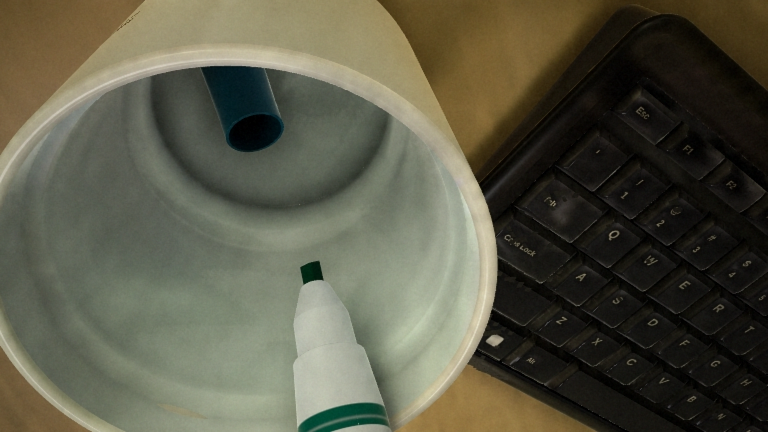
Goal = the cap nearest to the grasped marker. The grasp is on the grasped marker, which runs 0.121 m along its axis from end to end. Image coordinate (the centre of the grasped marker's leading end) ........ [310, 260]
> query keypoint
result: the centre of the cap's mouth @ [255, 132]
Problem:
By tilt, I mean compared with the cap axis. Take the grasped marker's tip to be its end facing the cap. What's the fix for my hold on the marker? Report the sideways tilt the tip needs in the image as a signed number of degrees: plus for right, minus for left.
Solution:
-6.8°

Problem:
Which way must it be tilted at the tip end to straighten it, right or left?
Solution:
left

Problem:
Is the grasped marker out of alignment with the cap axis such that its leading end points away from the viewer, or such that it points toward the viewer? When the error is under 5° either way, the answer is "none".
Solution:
none

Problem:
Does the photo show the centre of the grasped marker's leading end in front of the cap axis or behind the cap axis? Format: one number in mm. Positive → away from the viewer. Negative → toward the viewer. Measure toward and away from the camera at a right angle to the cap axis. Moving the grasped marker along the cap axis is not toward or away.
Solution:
6.7

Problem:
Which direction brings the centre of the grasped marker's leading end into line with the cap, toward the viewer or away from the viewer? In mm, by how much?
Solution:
6.7 mm toward
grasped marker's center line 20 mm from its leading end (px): [327, 339]
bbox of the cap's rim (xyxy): [228, 114, 281, 150]
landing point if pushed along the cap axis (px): [269, 145]
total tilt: 7.9°
